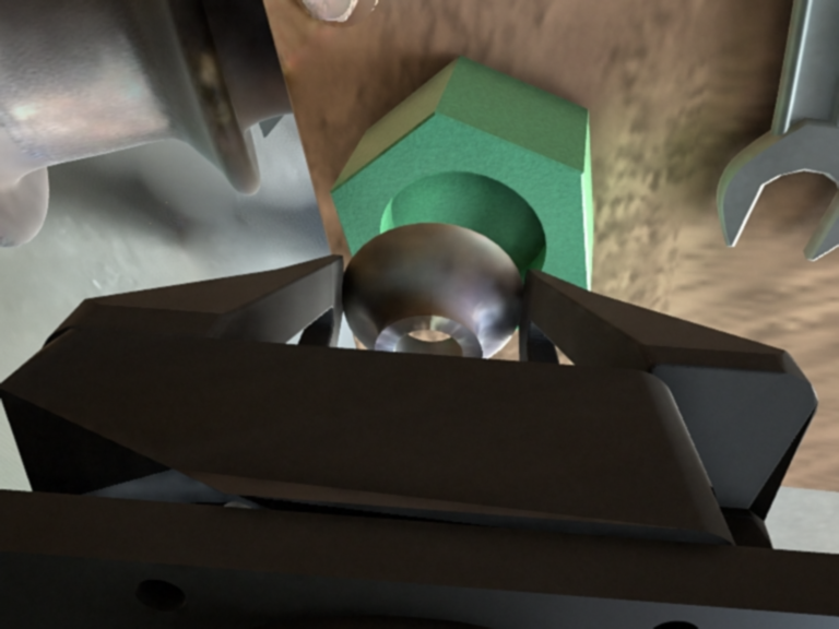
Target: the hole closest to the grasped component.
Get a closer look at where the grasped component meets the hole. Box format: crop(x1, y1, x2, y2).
crop(300, 60, 670, 430)
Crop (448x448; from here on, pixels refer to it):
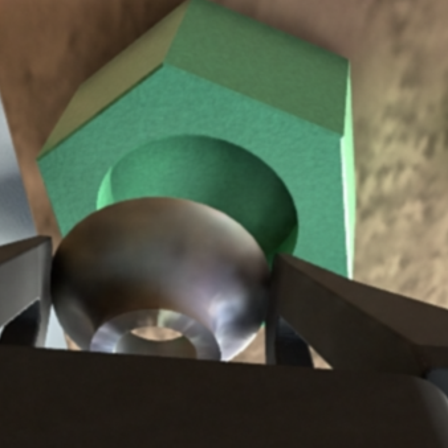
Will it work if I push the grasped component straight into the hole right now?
Not yet. Tilt the grasped component's tail end 9.1° left, pivoting on its leading end. Move the grasped component 4 mm right and 3 mm to the far side. Then slide it straight in.
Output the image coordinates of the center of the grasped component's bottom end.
(160, 280)
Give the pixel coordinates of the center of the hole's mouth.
(195, 224)
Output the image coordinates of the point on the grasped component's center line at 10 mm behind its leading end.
(157, 315)
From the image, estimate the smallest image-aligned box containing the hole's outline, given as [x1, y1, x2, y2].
[97, 134, 297, 301]
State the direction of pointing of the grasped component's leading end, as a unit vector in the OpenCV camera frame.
[0.06, -0.69, 0.72]
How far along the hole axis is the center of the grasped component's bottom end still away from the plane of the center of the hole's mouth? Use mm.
24 mm
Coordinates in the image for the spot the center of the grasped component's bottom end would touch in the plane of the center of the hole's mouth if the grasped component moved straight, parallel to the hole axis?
(182, 211)
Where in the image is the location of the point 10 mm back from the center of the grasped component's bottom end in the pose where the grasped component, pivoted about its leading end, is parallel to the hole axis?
(149, 314)
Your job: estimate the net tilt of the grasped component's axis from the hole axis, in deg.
9.1
